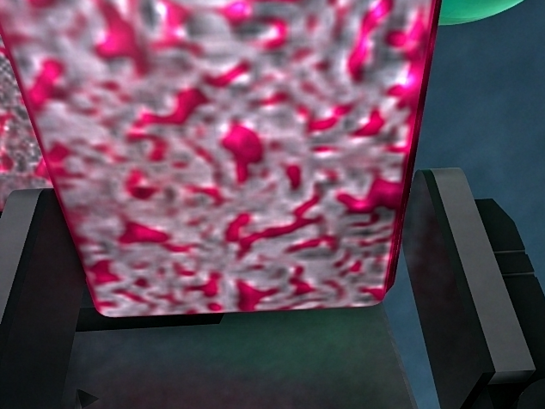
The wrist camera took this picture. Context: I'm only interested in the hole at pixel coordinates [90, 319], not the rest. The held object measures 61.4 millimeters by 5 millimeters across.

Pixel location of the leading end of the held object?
(249, 306)
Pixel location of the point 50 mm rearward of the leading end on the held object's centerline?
(233, 96)
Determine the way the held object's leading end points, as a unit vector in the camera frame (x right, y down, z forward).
[0.02, 0.76, 0.64]
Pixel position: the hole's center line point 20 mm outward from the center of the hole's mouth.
(80, 263)
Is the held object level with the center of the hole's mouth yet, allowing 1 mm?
no
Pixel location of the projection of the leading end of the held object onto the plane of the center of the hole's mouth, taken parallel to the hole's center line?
(244, 339)
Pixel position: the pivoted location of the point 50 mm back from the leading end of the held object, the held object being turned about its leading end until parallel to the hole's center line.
(283, 114)
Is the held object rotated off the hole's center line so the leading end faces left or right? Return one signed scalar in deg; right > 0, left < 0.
+8
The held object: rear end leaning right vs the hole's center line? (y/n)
no
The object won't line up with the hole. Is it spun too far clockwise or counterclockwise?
It's spun 6° too far clockwise.
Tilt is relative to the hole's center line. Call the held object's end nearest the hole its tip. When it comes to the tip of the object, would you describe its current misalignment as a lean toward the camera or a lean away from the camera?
Toward
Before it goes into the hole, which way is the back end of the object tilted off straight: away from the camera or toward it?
The back end is tilted 6° away from the camera.
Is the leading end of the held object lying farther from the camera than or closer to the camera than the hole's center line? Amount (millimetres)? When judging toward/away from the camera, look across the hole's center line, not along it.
closer, 7.3 mm
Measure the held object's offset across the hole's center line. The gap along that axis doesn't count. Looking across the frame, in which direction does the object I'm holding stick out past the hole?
To the right.
